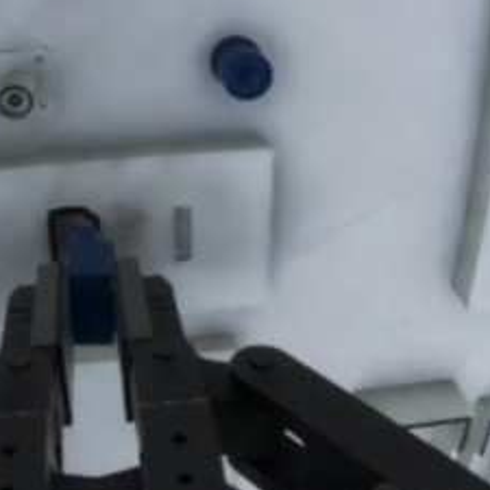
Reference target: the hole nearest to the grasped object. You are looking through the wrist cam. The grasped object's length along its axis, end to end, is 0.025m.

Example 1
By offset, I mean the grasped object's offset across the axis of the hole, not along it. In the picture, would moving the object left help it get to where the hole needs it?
Yes
